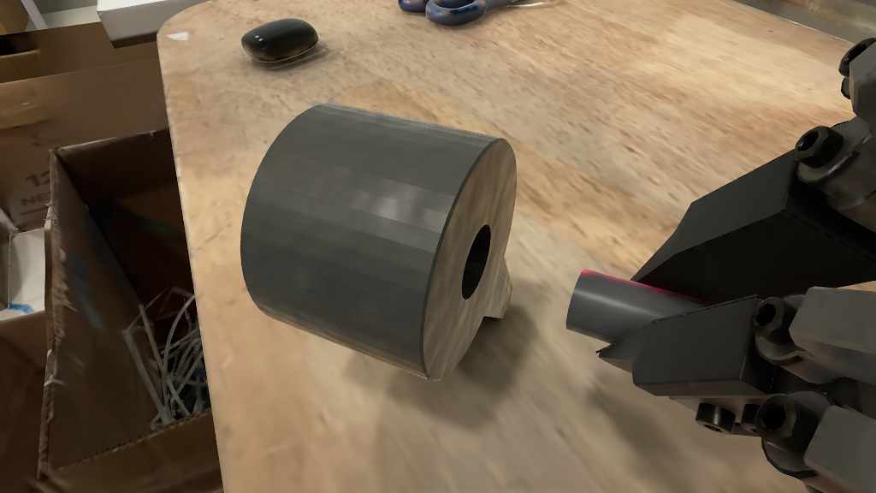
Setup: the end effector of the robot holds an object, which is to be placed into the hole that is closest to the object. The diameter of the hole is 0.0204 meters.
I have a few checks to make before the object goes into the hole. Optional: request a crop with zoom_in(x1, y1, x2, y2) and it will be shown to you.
zoom_in(390, 120, 710, 440)
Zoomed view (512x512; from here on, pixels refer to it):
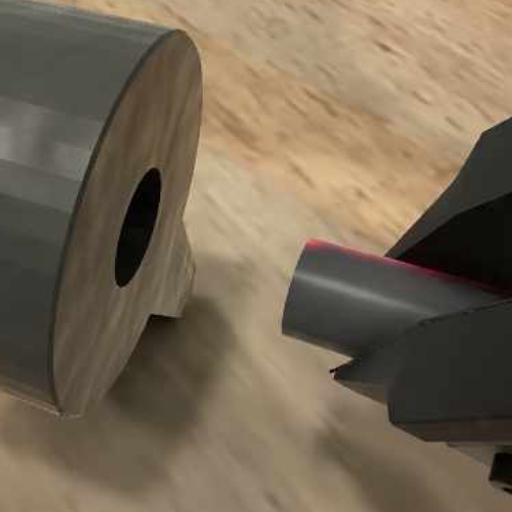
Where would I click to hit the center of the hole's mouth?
(139, 227)
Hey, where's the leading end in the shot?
(298, 286)
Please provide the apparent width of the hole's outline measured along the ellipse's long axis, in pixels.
126
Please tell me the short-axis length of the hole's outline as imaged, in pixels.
31
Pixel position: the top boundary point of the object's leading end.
(312, 237)
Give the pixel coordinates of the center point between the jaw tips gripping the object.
(353, 334)
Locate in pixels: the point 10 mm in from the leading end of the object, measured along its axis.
(366, 307)
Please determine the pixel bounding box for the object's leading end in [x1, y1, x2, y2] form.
[281, 237, 314, 335]
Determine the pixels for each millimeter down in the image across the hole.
6.1
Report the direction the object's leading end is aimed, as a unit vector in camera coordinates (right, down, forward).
[-0.87, -0.25, 0.42]
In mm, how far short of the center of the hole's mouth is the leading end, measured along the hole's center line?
27.0 mm
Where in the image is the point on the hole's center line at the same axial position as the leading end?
(302, 276)
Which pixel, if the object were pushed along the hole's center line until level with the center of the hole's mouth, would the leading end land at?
(131, 235)
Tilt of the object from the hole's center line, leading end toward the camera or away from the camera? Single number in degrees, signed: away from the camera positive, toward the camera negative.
6
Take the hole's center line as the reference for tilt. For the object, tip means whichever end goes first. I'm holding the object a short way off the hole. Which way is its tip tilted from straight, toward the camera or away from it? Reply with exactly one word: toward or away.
away
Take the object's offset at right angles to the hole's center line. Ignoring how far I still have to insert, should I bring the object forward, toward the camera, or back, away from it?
I should bring it back.
